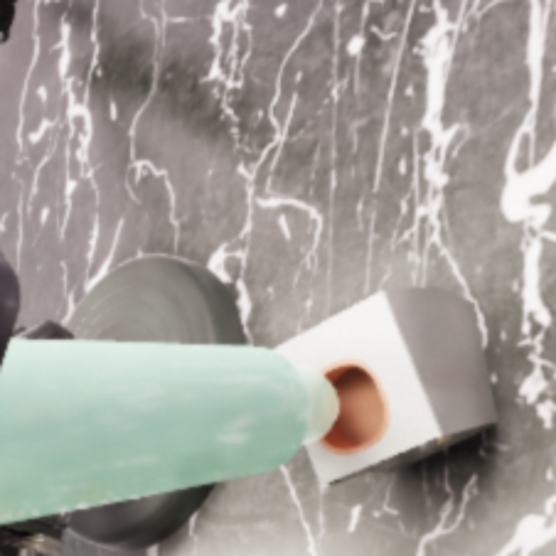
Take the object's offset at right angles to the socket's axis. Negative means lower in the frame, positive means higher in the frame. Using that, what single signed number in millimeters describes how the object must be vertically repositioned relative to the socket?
-2.4 mm
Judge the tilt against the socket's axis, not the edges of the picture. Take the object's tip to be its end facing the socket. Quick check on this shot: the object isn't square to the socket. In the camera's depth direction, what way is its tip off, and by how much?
Away from the camera, 7°
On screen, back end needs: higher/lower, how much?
Lower, 3°
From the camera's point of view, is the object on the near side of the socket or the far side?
The far side.
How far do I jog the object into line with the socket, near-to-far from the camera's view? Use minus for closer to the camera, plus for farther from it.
-8.6 mm
